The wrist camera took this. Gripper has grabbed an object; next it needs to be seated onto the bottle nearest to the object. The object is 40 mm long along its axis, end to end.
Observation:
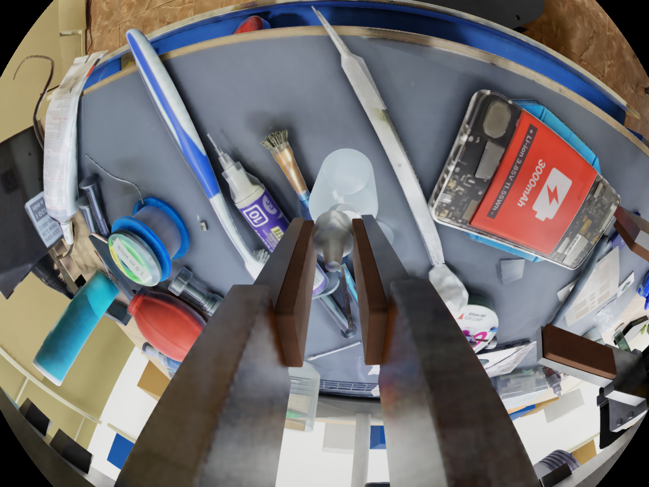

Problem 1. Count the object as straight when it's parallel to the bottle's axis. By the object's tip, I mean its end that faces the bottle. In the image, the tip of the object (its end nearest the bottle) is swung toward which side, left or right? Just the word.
left

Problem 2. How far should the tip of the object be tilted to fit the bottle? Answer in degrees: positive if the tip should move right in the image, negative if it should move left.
+3°

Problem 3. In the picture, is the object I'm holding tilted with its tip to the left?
Yes

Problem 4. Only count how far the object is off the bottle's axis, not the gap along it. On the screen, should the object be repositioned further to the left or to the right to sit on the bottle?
It should be repositioned further to the right.

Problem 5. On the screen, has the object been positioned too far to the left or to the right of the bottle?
It has been positioned too far to the left.
